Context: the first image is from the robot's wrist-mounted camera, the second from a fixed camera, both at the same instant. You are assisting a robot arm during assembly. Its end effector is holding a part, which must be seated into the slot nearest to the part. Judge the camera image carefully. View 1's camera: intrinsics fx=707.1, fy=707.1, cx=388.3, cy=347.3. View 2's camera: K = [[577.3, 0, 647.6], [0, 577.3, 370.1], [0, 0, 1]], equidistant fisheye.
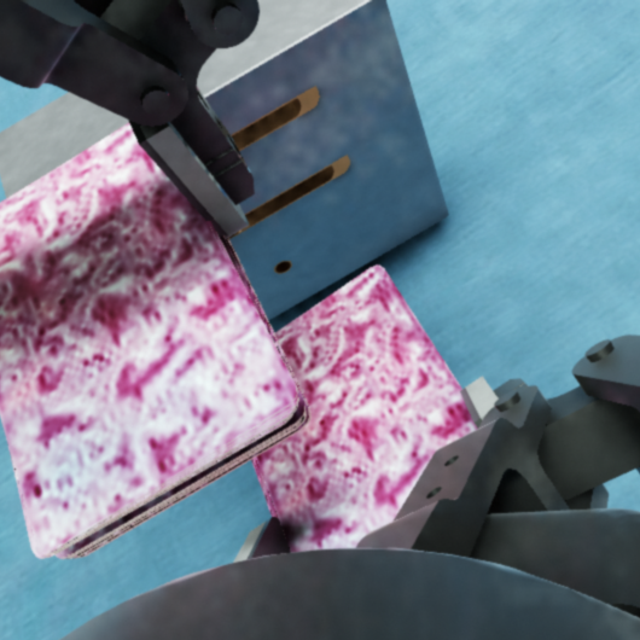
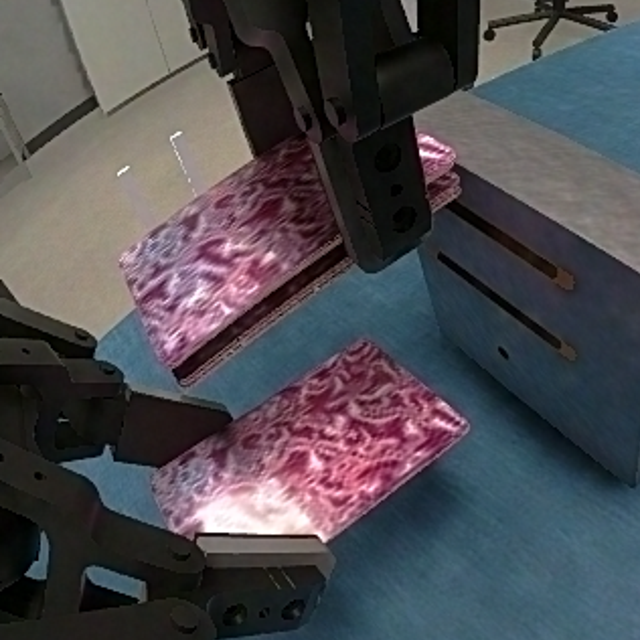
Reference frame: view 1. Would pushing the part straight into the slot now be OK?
Not yet. Swing the part's rear end 9° away from the viewer, pivoting on its leading end. Twist it 5° clockwise, as seen from its rear end. Move the part 0.98 cm toward the viewer. Then guide it straight in.
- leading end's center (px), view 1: [299, 319]
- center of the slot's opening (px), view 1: [248, 220]
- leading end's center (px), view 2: [413, 378]
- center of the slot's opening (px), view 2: [492, 296]
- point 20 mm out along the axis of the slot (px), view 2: [443, 332]
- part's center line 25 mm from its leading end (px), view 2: [347, 422]
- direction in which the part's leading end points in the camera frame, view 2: [0.60, -0.49, 0.63]
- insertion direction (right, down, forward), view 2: [0.63, -0.59, 0.50]
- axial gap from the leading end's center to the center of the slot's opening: 3.42 cm
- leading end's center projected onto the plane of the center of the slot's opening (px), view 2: [494, 315]
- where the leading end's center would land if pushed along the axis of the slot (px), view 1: [258, 239]
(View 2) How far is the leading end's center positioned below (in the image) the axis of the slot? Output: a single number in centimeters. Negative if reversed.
+0.54
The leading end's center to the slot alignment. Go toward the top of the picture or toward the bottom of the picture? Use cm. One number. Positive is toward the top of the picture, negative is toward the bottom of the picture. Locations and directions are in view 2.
+0.54
